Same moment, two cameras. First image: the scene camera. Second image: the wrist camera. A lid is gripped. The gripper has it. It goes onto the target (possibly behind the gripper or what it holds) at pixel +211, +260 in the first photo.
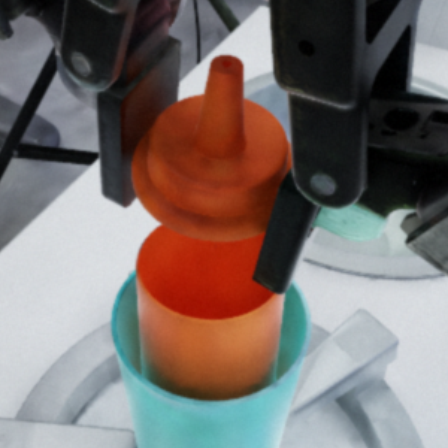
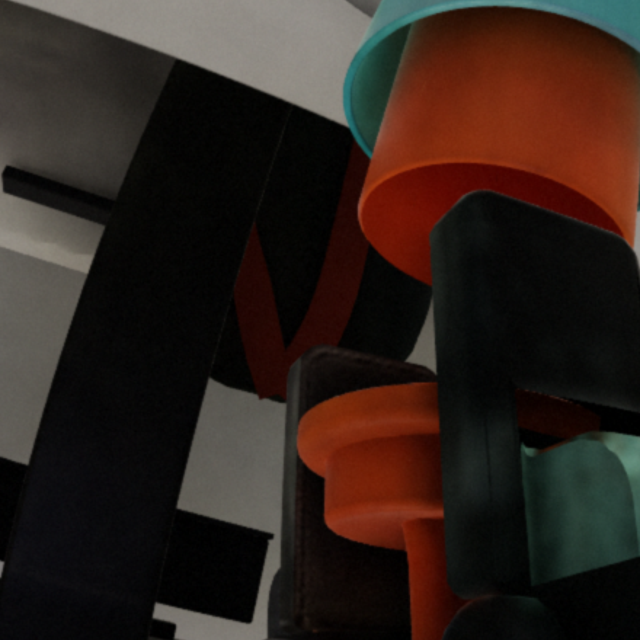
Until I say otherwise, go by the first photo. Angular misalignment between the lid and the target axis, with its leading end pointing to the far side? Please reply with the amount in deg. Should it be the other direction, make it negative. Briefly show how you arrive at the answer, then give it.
If it were straight, the lid would be seen about 50° from end-on
It's seen about 42° from end-on
Its rear end leans 50 - 42 = 8° to the near side, so its leading end points to the far side
Final answer: 8
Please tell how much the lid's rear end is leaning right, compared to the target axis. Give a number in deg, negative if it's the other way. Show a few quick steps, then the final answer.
Leading end at (215, 173)
30 mm back along its center line: (226, 63)
If it were straight, that would be at (220, 51)
The difference has a component of 6.7 px right
At about 5.38 px/mm, that's 6.7 / 5.38 = 1.2 mm
Its rear end leans asin(1.2 / 30) = 2° that way, so its leading end points left
Final answer: 2
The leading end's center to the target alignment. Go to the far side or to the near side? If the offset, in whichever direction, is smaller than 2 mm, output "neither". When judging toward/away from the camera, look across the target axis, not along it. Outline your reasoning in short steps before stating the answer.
The first photo: leading end at (215, 173), target at (211, 260)
The second photo: leading end at (456, 440), target at (493, 244)
Let g be the gap along the axis, d the offset away from the first photo's camera, and s the offset to the right in the first photo
s ≈ 0.3 mm
In the first photo it looks 17.9 mm out along the axis: 0.68 g + 0.73 d = 17.9
In the second photo it looks -0.3 mm across the axis (right is positive): -1.0 d + 0.03 s = -0.3
Solving: g = 26.0 mm, d = 0.3 mm
Final answer: neither
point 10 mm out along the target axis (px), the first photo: (212, 229)
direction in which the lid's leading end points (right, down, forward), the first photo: [-0.05, 0.74, 0.67]
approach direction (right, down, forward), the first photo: [-0.02, 0.82, 0.57]
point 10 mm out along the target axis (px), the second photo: (481, 314)
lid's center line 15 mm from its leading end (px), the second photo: (450, 572)
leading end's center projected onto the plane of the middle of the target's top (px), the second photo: (490, 242)
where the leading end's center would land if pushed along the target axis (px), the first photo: (212, 259)
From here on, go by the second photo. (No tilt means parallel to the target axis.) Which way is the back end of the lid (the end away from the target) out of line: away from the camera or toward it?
Toward it
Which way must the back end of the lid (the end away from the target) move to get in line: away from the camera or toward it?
Away from the camera
